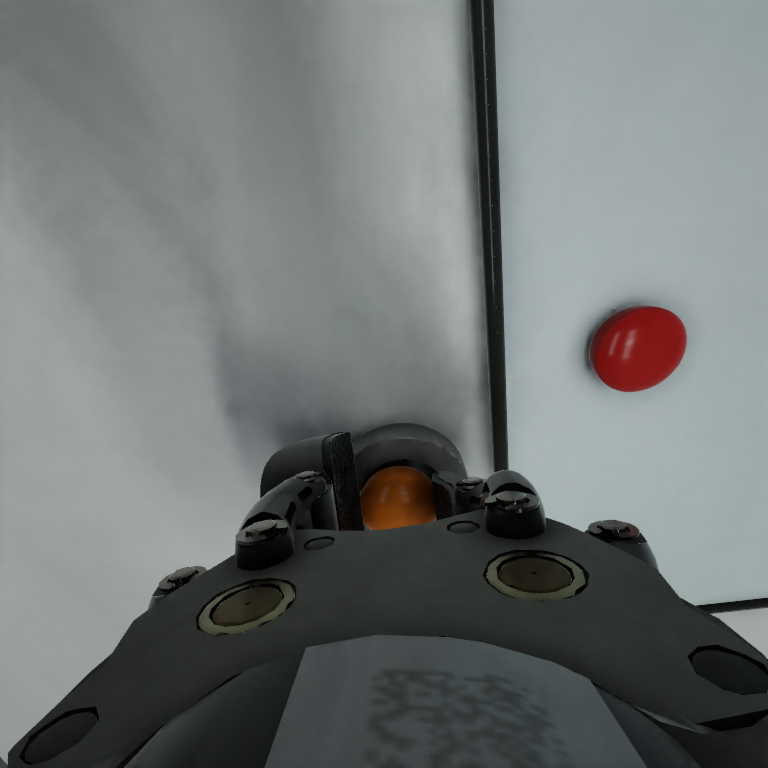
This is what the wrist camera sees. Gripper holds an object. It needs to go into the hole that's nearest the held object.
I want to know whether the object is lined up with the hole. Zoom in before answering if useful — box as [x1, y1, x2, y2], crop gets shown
[310, 390, 500, 580]
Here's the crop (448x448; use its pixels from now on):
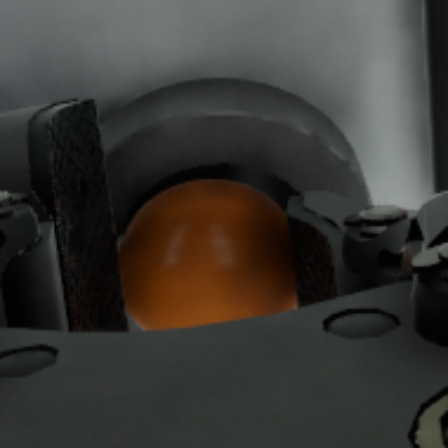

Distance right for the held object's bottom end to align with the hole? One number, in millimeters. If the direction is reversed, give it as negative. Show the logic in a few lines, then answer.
Leading end at x=209, y=251, hole at x=219, y=248
Gap along the axis ≈ 2.5 mm
Pushed straight in, it lands at x=209, y=241
Its miss has a component of 9.9 px left
Scale that way ≈ 5.99 px/mm
Offset = 9.9 / 5.99 = 1.7 mm
=> 1.7

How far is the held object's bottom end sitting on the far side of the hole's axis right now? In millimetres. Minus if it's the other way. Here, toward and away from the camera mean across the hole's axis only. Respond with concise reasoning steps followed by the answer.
Leading end at x=209, y=251, hole at x=219, y=248
Gap along the axis ≈ 2.5 mm
Pushed straight in, it lands at x=209, y=241
Its miss has a component of 7.6 px to the near side
Scale that way ≈ 4.8 px/mm
Offset = 7.6 / 4.8 = 1.6 mm
=> -1.6

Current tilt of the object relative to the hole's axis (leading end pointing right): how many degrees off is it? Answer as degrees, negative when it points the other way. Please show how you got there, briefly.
Leading end at x=209, y=251
10 mm back along its center line: x=213, y=293
If it were straight, that would be at x=212, y=294
The difference has a component of 0.4 px right
At about 6.47 px/mm, that's 0.4 / 6.47 = 0.1 mm
Its tail end leans asin(0.1 / 10) = 1° that way, so its leading end points left
=> -1
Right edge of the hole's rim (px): x=320, y=240
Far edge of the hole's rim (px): x=225, y=326
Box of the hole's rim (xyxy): [118, 163, 320, 326]
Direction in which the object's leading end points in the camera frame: [-0.02, -0.39, 0.92]
